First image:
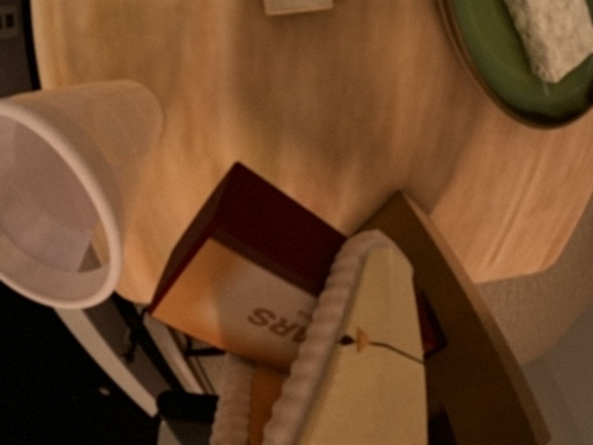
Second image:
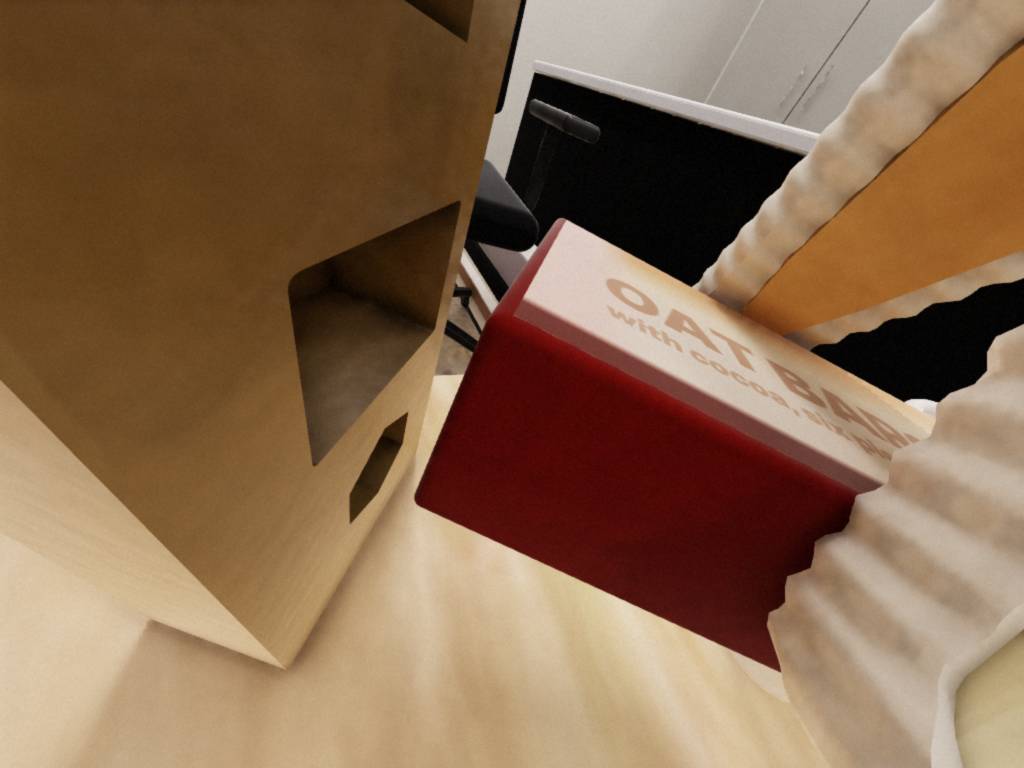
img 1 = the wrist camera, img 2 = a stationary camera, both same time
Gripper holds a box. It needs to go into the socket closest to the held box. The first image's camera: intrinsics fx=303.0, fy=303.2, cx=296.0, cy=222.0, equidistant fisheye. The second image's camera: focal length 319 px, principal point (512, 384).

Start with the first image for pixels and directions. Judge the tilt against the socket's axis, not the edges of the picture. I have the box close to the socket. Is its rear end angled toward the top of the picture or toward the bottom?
Top
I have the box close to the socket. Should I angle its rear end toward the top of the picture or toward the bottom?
Bottom
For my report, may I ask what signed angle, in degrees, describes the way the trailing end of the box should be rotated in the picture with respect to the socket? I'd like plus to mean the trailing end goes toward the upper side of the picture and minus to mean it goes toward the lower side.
-3°
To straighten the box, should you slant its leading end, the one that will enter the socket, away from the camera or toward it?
away
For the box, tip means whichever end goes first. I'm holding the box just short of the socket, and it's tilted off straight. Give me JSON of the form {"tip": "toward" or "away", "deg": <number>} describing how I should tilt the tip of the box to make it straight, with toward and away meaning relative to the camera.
{"tip": "away", "deg": 2}
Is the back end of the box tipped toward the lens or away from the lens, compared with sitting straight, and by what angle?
Away from the lens, 2°
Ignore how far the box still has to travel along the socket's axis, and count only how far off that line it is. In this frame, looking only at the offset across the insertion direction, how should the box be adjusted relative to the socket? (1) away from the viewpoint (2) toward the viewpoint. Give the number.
1
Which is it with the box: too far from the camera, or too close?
Too close to the camera, 8.5 mm.
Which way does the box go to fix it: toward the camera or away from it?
Away from the camera, 8.5 mm.
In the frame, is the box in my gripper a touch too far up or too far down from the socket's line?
down
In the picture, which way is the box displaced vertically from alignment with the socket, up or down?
Down
